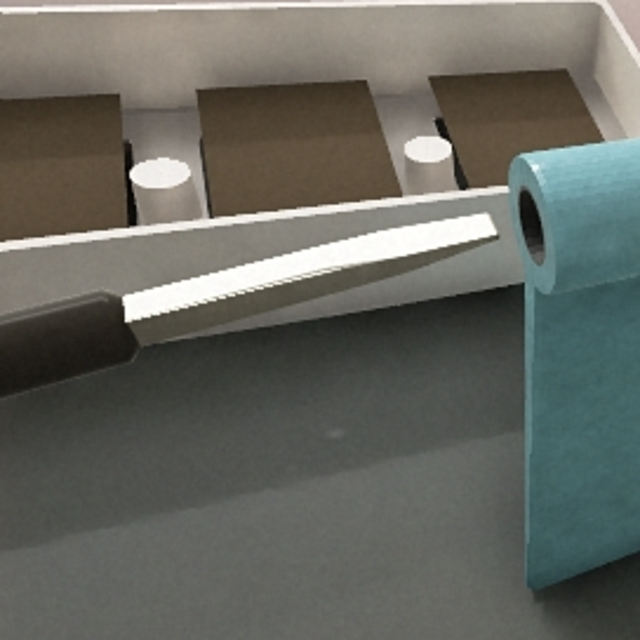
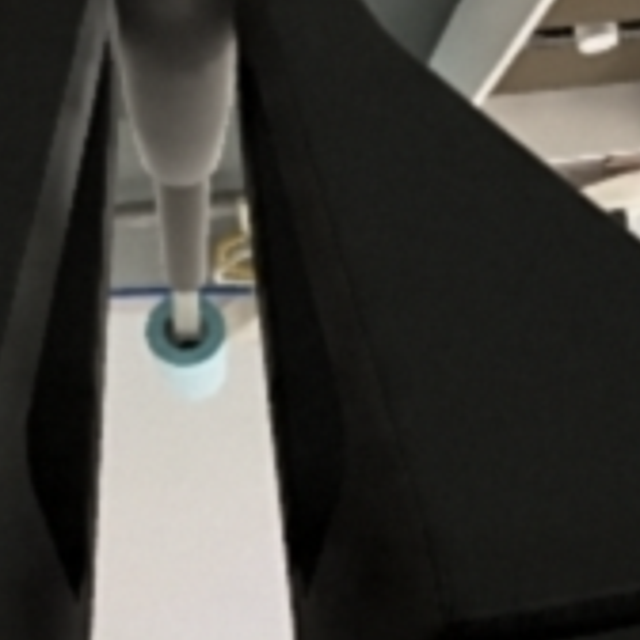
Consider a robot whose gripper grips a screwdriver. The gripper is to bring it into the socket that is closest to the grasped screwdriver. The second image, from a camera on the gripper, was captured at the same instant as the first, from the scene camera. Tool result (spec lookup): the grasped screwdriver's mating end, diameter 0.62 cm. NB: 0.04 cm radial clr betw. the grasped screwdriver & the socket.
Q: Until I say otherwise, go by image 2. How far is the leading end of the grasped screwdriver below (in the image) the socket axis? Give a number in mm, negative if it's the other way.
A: 0.6
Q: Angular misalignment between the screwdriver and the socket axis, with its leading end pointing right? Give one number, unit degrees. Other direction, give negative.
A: -1
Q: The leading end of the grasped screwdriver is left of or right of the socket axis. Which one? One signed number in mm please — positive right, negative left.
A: 0.3
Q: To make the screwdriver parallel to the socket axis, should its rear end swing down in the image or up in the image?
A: Down
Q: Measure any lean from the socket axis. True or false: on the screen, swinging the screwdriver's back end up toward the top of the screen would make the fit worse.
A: True
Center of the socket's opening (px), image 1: (531, 225)
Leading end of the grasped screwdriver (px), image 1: (494, 225)
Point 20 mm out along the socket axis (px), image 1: (287, 269)
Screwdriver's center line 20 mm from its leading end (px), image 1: (247, 291)
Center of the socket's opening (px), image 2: (185, 329)
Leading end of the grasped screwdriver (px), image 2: (186, 330)
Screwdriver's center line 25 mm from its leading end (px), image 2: (185, 283)
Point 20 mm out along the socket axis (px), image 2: (182, 310)
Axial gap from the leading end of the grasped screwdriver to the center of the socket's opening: 3.2 mm
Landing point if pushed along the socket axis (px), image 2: (187, 333)
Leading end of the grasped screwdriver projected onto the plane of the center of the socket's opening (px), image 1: (530, 219)
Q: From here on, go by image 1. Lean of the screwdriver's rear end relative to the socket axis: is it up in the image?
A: No
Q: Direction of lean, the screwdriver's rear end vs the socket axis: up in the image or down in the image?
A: Down
